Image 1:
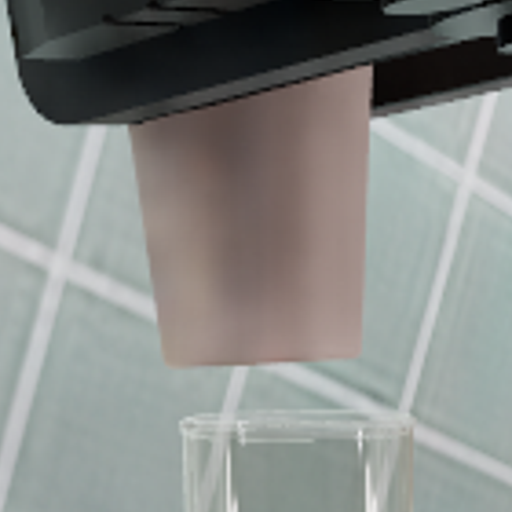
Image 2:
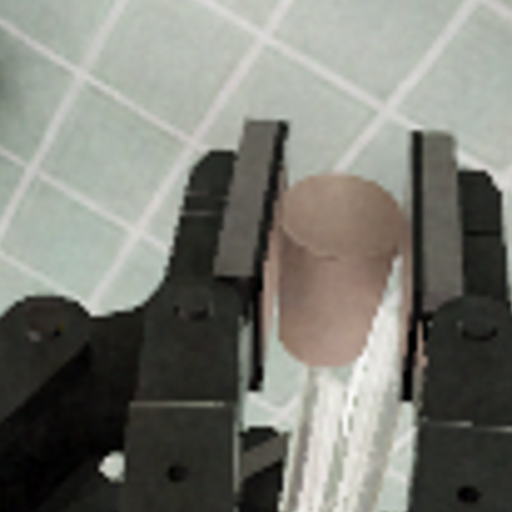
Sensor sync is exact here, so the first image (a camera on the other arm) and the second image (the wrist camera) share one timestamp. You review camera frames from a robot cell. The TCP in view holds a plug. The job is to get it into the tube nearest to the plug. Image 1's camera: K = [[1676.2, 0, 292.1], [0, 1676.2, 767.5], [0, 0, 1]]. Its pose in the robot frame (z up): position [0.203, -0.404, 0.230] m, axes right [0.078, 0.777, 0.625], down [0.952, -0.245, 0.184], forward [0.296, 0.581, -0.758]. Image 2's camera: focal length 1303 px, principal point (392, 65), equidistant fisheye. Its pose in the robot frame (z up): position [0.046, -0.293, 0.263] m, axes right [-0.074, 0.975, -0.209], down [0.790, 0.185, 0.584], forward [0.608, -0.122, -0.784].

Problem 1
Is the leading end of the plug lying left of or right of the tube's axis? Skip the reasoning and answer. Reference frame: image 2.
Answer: left
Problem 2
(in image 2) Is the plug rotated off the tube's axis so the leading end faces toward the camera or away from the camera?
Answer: toward
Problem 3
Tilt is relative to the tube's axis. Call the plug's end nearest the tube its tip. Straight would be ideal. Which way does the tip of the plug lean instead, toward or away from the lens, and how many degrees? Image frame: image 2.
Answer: Toward the lens, 3°
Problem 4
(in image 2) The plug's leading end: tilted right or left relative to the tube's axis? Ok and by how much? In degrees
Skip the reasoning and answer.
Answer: right, 1 deg
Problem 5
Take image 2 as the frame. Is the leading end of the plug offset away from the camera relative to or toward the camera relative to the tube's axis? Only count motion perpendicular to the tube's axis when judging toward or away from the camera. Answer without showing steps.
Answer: toward
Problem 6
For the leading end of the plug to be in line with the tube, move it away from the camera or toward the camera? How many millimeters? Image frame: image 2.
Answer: away, 3.2 mm
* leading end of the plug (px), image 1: (263, 364)
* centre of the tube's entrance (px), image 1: (297, 417)
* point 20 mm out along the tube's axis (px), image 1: (294, 160)
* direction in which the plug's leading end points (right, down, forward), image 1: [0.06, 0.97, 0.23]
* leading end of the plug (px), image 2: (322, 334)
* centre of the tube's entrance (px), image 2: (362, 344)
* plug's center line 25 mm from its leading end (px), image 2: (340, 225)
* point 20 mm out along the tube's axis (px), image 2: (379, 266)
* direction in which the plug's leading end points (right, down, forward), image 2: [-0.14, 0.80, 0.58]
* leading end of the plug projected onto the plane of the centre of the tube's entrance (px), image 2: (320, 351)
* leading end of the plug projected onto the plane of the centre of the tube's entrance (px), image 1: (264, 422)
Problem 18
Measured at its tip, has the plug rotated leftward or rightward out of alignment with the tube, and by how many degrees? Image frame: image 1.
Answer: Rightward, 2°
